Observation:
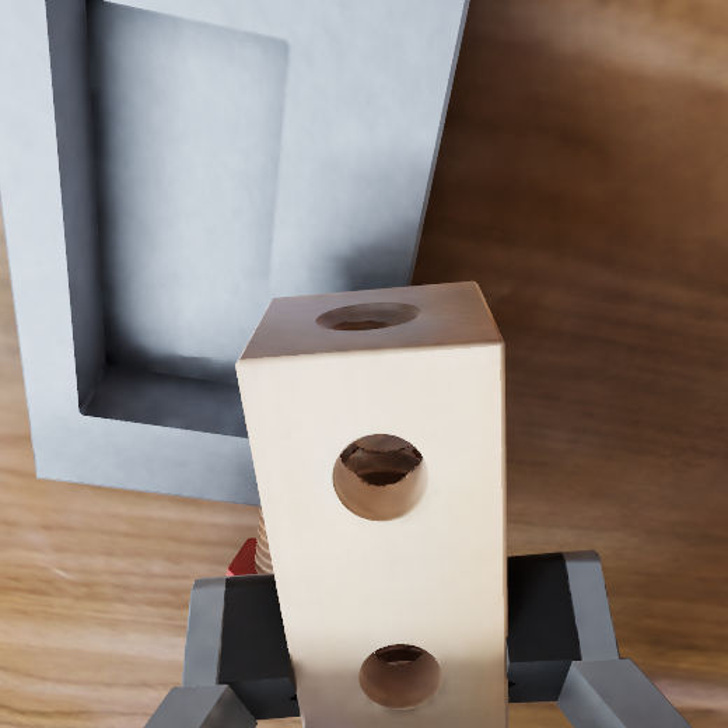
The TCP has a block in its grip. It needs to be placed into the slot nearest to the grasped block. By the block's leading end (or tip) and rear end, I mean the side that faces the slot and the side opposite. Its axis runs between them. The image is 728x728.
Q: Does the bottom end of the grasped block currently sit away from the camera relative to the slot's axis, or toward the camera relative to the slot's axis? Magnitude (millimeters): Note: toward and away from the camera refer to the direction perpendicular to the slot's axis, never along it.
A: 22.4 mm away

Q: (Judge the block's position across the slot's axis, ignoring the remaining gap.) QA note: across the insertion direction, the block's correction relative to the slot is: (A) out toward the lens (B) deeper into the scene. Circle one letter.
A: A

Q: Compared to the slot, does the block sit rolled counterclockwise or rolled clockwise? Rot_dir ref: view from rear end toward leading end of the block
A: Counterclockwise

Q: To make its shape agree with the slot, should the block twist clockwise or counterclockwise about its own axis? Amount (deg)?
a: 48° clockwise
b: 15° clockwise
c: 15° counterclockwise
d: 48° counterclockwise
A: b

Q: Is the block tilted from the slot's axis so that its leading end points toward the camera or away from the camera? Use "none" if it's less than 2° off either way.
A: Away

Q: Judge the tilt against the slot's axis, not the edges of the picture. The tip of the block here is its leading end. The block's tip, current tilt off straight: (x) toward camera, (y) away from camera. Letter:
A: y

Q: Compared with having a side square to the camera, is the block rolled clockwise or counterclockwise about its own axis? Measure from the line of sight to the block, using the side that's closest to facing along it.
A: Counterclockwise

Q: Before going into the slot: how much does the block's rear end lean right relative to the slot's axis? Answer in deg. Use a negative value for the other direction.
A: -4
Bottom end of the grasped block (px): (391, 482)
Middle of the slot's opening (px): (168, 255)
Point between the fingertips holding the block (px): (396, 573)
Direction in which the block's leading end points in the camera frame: [0.00, -0.50, 0.87]

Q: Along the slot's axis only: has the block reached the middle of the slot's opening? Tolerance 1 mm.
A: No
